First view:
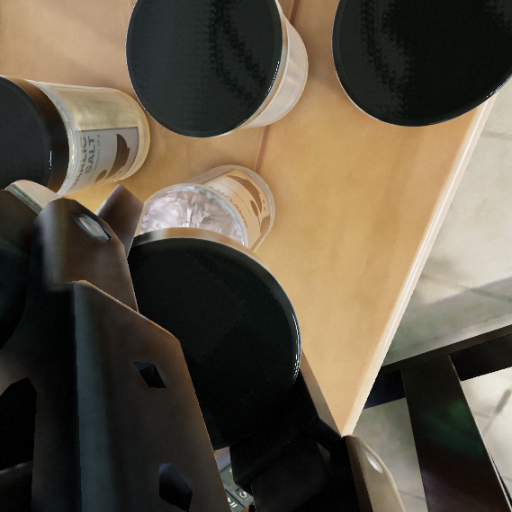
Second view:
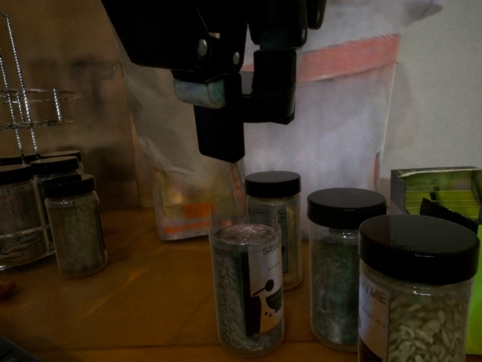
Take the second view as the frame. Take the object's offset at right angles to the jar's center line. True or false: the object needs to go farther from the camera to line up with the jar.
True
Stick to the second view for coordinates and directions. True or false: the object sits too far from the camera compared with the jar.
False
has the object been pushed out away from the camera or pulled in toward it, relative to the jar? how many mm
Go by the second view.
pulled in toward the camera, 22.5 mm
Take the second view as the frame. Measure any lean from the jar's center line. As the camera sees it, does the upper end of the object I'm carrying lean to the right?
Yes
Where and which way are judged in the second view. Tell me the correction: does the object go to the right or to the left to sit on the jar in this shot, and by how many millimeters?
To the left, 5.3 millimeters
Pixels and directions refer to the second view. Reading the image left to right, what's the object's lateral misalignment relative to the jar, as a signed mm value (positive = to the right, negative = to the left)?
+5.3 mm
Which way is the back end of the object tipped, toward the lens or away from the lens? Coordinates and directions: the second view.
Toward the lens
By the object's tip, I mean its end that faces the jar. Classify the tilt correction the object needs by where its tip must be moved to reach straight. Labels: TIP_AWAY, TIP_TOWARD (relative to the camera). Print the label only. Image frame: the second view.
TIP_TOWARD
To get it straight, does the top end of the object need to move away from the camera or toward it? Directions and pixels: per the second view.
Away
